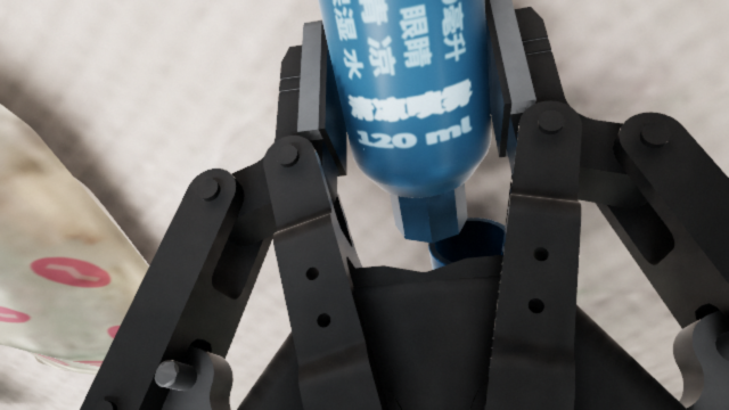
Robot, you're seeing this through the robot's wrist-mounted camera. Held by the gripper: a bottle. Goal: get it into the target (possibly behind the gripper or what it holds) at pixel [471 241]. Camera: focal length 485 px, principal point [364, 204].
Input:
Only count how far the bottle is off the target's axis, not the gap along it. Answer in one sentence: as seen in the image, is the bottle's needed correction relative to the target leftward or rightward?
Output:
Its needed correction is rightward.

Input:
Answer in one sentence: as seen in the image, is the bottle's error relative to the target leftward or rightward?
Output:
Its error is leftward.

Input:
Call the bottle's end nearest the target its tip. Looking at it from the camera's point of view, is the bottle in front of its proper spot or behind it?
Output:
front

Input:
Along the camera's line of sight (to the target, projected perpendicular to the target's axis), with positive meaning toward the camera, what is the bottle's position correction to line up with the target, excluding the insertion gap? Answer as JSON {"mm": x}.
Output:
{"mm": -3.0}

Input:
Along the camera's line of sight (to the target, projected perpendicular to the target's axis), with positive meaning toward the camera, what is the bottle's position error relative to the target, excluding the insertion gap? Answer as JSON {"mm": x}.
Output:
{"mm": 3.0}
